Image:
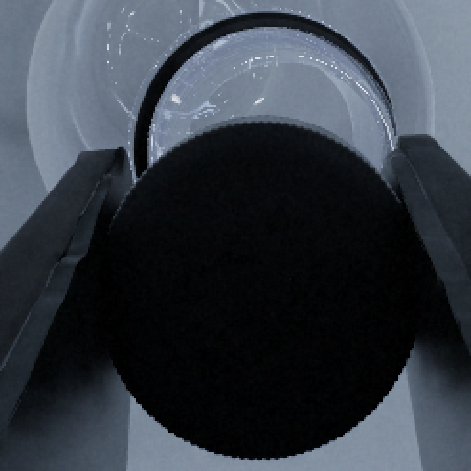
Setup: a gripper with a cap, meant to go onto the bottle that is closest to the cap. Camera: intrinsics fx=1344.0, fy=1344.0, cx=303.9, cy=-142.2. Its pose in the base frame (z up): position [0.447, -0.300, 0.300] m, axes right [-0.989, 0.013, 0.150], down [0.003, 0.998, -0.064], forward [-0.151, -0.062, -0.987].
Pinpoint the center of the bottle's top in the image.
(284, 166)
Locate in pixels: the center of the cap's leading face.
(262, 268)
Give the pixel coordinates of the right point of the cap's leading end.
(412, 265)
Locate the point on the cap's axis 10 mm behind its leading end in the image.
(260, 282)
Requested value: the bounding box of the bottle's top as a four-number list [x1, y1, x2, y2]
[167, 49, 398, 285]
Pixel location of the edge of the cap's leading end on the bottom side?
(261, 427)
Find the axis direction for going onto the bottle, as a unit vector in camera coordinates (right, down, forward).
[-0.15, 0.06, 0.99]
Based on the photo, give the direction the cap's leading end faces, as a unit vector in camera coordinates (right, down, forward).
[-0.02, 0.17, 0.99]
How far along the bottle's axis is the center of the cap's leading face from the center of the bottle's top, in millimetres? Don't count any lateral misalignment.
Hard to tell from nearly end-on: probably 0 to 12 mm. A look from the side would settle it.
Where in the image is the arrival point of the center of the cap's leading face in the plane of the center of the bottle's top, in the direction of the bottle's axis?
(254, 252)
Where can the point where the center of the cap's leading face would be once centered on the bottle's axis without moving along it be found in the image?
(293, 177)
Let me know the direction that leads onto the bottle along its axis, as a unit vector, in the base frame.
[0.00, 0.00, -1.00]
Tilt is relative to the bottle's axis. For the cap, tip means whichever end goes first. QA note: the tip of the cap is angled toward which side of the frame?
Right
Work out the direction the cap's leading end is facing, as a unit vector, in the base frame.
[-0.13, 0.10, -0.99]
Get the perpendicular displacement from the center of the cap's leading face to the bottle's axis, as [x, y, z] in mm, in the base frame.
[-3.2, -8.8, 0.0]
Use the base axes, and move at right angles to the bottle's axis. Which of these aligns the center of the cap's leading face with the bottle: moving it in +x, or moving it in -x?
-x
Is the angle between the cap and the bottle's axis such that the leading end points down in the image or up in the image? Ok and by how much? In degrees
Down, 6 degrees
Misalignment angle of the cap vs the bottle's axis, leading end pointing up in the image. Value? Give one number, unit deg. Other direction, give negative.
-6
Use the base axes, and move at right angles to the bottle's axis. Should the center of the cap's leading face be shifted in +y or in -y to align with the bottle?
-y
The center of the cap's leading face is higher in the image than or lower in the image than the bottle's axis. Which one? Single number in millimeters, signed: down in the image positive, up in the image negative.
9
